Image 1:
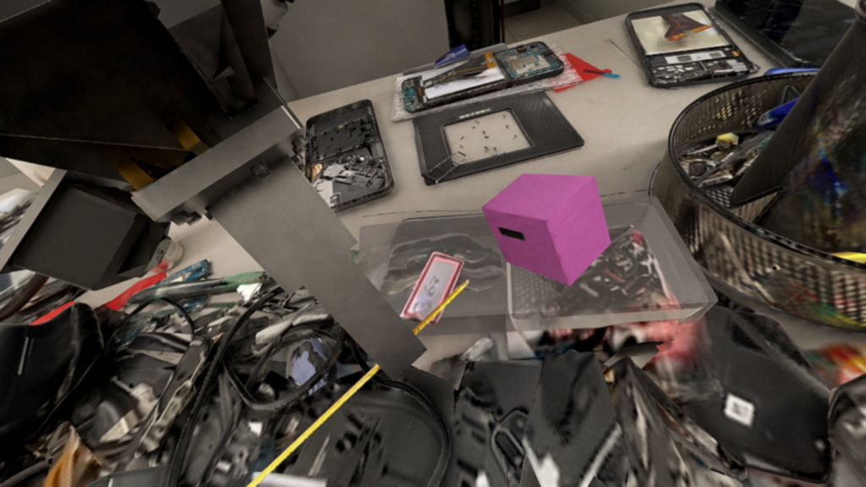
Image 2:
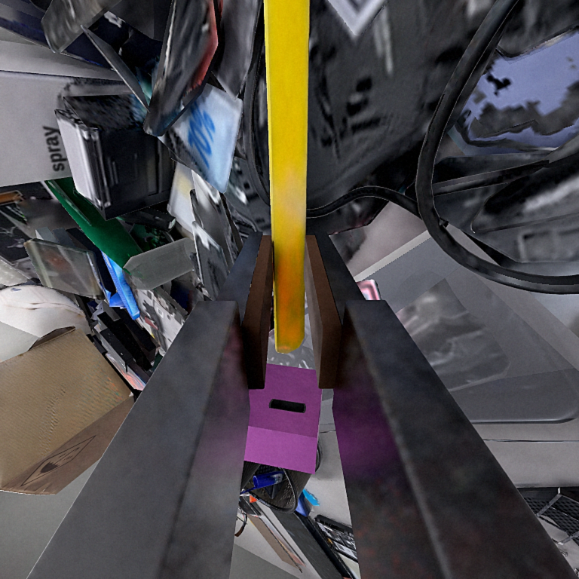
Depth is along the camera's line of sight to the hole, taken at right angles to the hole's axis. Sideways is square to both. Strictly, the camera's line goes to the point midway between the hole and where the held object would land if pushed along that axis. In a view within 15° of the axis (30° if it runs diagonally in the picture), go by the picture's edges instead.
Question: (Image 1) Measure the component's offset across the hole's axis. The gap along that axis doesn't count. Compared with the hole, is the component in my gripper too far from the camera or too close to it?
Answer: It's too far from the camera.
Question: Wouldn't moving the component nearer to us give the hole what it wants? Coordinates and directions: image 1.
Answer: Yes
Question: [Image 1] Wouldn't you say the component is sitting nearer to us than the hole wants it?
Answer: No
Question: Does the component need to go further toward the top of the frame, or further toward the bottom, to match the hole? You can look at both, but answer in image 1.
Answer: Further toward the top
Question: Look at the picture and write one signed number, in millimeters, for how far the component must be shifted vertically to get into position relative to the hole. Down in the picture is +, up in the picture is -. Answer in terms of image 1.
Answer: -2.7 mm
